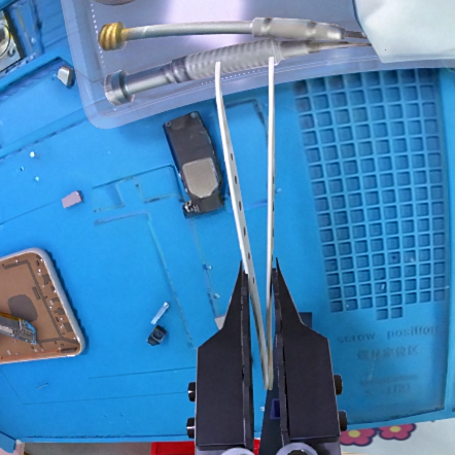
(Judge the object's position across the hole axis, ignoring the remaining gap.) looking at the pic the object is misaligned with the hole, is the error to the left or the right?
to the left
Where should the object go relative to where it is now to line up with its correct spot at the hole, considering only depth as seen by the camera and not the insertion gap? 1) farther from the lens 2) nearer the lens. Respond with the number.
2
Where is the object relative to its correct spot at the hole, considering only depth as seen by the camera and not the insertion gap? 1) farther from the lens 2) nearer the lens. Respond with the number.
1
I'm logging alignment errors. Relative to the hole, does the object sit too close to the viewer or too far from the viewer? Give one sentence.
It sits too far from the viewer.
